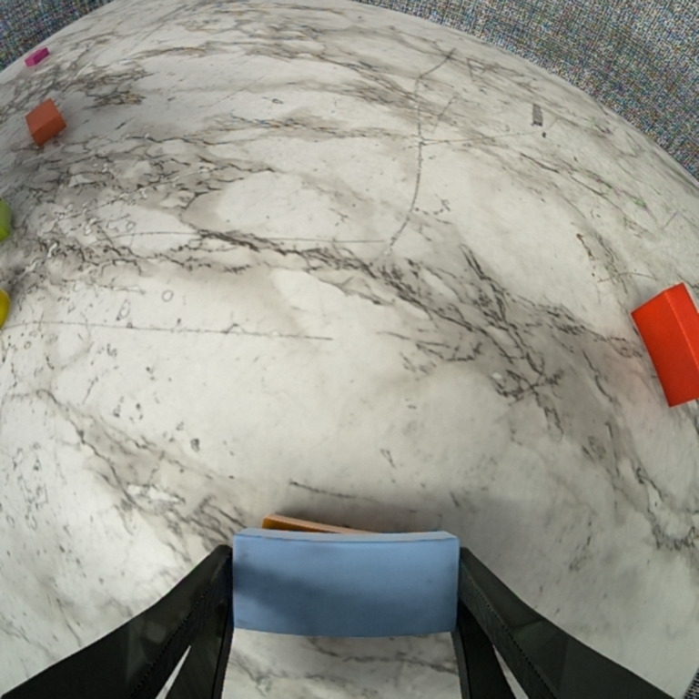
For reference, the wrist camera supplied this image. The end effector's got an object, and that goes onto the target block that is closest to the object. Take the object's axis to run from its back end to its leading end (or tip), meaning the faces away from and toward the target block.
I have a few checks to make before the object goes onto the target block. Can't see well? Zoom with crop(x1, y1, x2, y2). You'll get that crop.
crop(170, 359, 510, 699)
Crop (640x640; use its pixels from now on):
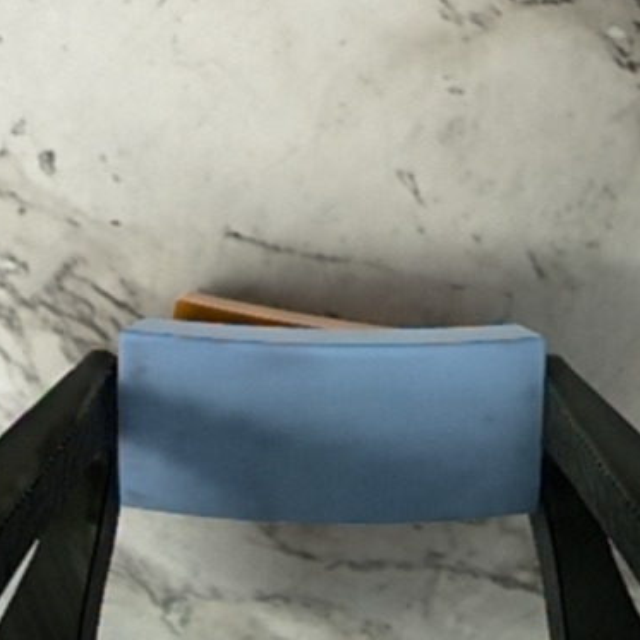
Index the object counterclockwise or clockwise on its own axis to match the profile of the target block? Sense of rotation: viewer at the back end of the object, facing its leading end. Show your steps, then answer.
Across its leading end, its midline runs from (143, 398) to (517, 404)
Matched to the target block, that would run from (145, 372) to (514, 431)
So it's rolled about 9° counterclockwise
So: clockwise
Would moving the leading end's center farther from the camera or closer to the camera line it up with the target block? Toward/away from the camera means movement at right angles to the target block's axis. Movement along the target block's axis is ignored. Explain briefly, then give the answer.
Leading end at (330, 412), target block at (329, 408)
Gap along the axis ≈ 7.8 mm
Pushed straight on, it lands at (327, 399)
Its miss has a component of 9.0 px closer to the camera
Scale that way ≈ 5.36 px/mm
Offset = 9.0 / 5.36 = 1.7 mm
So: farther
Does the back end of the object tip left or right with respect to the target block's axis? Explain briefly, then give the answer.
Leading end at (330, 412)
10 mm back along its center line: (330, 430)
If it were straight, that would be at (335, 430)
The difference has a component of 4.4 px left
At about 6.98 px/mm, that's 4.4 / 6.98 = 0.6 mm
Its back end leans asin(0.6 / 10) = 3° that way, so its leading end points right
So: left
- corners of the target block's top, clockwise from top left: (174, 297), (507, 348), (476, 494), (147, 449)
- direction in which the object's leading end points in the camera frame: [-0.01, 0.35, 0.94]
